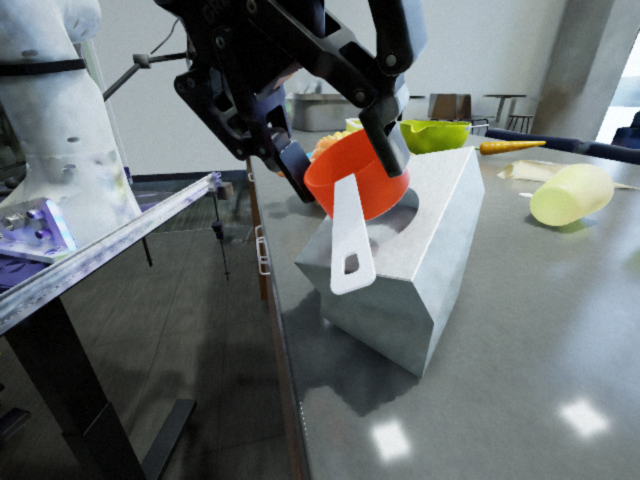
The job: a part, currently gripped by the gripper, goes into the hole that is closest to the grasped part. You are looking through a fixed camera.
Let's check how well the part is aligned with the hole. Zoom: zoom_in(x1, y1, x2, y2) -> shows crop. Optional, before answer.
zoom_in(290, 150, 450, 310)
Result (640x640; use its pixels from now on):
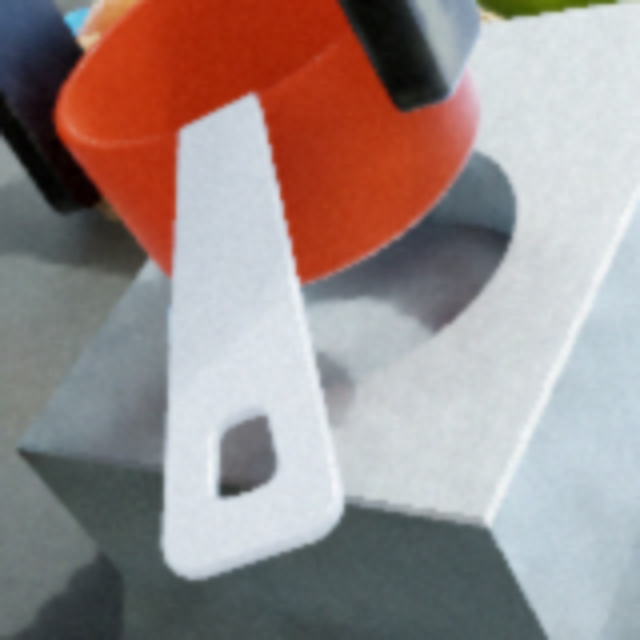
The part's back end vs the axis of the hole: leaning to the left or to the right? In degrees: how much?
0°
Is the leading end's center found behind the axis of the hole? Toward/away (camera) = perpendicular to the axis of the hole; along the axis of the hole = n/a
Yes
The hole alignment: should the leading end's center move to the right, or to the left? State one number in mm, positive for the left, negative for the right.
4
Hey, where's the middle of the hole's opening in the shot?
(330, 259)
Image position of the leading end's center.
(315, 185)
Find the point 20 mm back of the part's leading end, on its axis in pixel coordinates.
(263, 89)
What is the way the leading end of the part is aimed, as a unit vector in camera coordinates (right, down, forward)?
[0.50, 0.68, 0.53]
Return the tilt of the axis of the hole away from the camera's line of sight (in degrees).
55
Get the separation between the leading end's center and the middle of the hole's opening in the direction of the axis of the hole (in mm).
12
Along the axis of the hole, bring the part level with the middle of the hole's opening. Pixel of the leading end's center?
(342, 236)
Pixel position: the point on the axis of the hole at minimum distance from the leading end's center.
(303, 208)
